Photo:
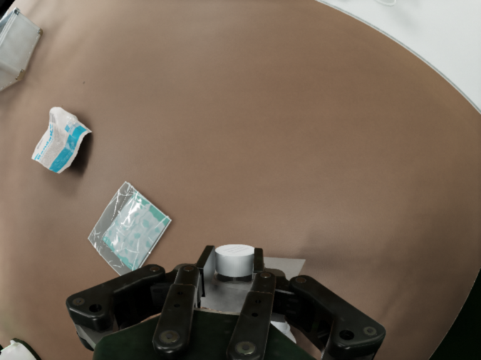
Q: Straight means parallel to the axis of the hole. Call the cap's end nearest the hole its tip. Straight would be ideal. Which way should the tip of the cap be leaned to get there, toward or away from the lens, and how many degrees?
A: Toward the lens, 4°

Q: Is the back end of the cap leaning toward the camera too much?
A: Yes

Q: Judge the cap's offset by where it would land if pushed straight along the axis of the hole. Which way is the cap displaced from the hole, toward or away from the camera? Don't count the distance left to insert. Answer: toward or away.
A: toward
